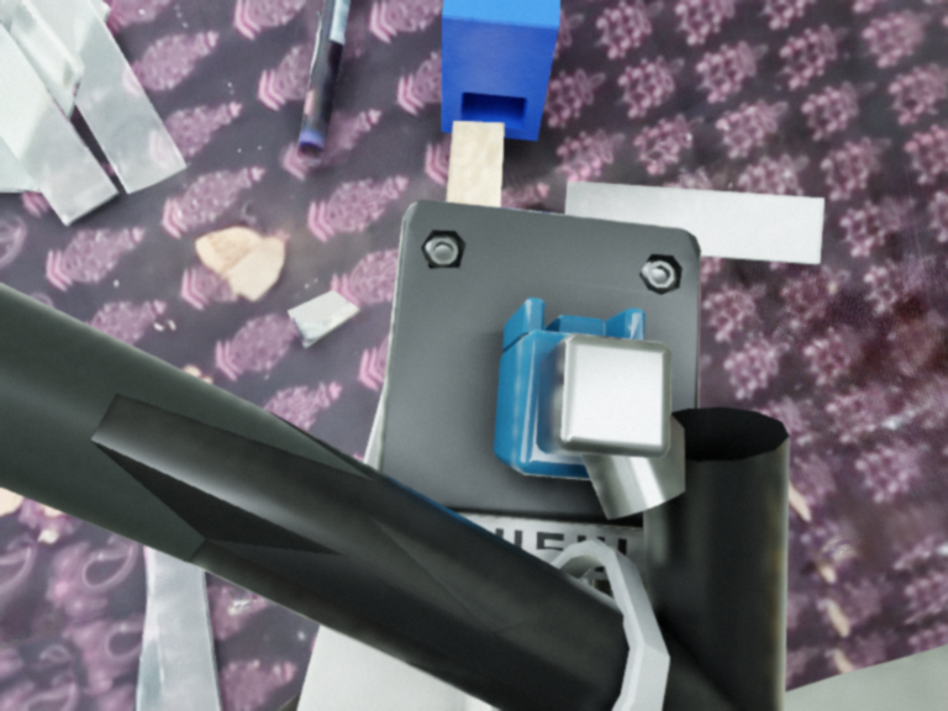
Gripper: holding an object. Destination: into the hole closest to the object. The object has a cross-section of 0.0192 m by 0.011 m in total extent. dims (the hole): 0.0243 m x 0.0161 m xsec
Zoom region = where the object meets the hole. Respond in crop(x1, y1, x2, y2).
crop(390, 30, 580, 220)
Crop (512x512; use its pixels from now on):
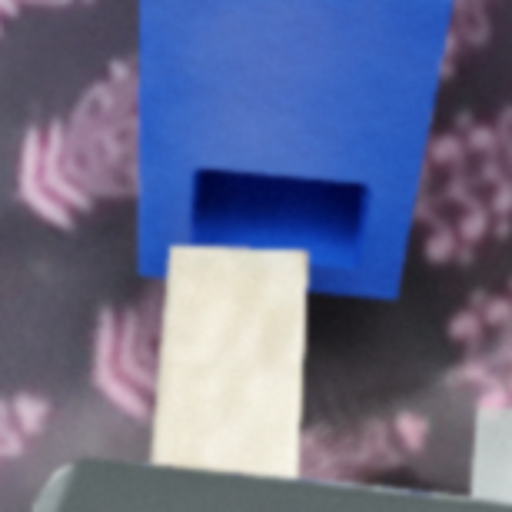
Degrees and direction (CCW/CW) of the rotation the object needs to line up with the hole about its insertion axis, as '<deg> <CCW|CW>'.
3 CW
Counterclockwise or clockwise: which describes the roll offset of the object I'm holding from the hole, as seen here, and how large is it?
Counterclockwise, 3°.
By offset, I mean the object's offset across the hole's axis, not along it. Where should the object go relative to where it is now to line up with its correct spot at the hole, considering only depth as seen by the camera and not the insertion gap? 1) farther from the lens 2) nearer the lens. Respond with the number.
2
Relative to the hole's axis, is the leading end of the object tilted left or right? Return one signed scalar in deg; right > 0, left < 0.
-1
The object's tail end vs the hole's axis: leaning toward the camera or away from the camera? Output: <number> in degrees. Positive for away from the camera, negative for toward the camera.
-1
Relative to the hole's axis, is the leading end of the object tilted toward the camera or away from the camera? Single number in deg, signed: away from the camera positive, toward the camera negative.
+1
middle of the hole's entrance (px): (278, 219)
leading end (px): (239, 273)
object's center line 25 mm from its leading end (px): (229, 415)
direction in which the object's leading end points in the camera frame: [0.06, -0.91, 0.42]
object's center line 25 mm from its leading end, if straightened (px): (225, 417)
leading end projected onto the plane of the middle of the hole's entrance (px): (240, 257)
